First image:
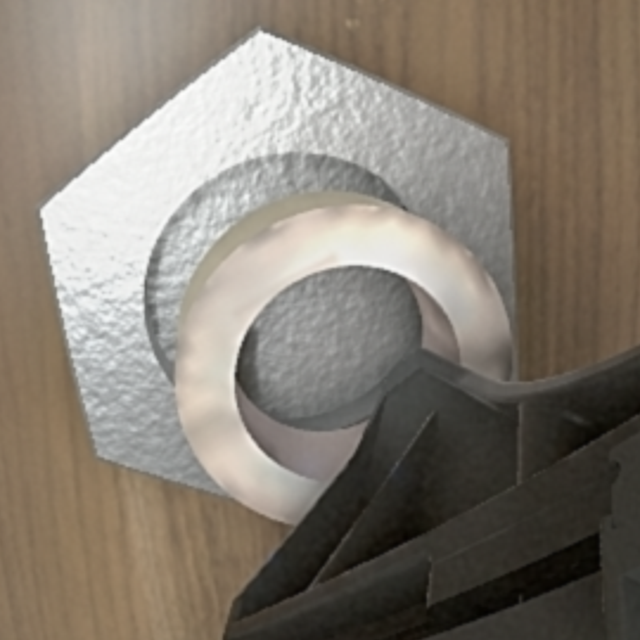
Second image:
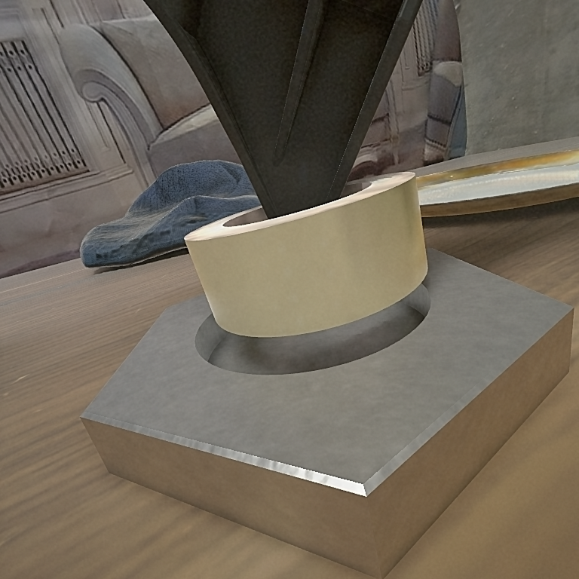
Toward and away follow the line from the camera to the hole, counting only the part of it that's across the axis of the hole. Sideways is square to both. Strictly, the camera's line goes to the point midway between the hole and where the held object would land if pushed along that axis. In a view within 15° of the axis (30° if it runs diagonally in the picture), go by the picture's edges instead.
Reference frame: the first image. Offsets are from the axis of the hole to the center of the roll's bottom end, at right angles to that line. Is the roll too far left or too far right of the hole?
right
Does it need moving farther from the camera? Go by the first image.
No.
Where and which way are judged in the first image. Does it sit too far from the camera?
Yes.
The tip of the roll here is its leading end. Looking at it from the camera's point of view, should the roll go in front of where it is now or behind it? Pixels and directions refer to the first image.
front
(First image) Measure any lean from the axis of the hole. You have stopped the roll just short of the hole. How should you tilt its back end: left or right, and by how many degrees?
Left, 2°
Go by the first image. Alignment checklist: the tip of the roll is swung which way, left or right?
left
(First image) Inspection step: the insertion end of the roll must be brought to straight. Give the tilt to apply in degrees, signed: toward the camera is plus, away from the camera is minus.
3°
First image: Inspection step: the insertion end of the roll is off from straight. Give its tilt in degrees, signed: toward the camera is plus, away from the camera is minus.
-3°
